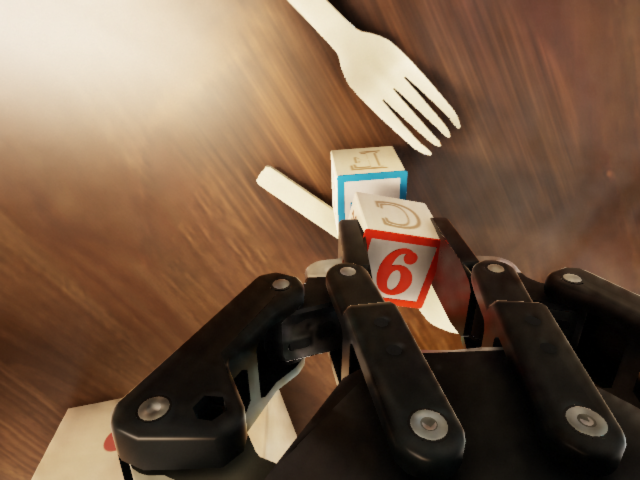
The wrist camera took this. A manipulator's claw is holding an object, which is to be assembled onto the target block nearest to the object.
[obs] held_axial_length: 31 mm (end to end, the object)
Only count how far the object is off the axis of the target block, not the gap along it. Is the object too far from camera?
Yes

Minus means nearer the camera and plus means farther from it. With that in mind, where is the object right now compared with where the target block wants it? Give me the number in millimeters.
+6 mm

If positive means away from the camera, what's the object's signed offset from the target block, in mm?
+6 mm

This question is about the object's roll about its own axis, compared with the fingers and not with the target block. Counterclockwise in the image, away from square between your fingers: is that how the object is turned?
No

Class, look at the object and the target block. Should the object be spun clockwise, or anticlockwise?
anticlockwise

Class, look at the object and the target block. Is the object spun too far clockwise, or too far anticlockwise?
clockwise
